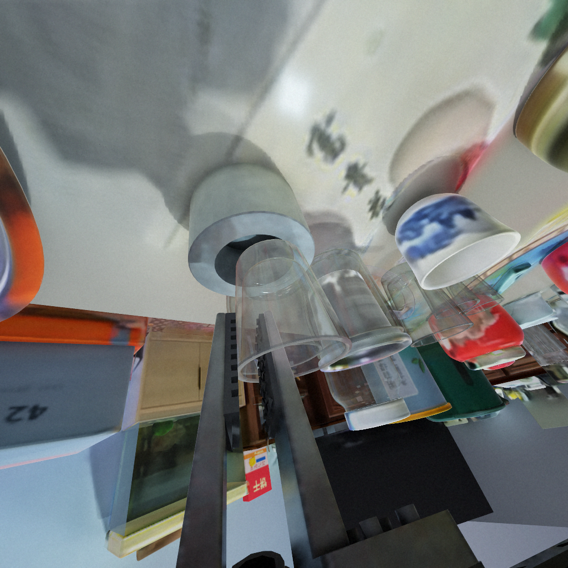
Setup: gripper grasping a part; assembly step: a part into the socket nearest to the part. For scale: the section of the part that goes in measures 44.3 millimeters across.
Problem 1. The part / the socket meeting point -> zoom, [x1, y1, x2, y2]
[140, 140, 390, 390]
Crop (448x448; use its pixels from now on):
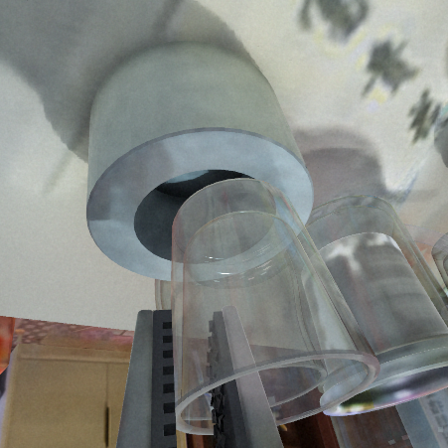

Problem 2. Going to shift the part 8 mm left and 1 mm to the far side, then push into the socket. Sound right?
No. Tilt the part's back end 3° to the far side, pivoting on its leading end. Then make that move, and guide it straight in.

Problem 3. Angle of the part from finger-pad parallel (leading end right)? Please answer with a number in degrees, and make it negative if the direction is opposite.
-3
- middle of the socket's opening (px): (207, 223)
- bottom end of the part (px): (233, 223)
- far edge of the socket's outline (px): (217, 261)
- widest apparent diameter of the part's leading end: 121 px
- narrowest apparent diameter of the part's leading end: 82 px
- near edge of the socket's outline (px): (194, 171)
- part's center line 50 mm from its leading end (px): (271, 377)
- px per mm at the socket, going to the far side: 2.0
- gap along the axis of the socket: 3 mm
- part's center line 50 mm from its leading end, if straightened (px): (271, 380)
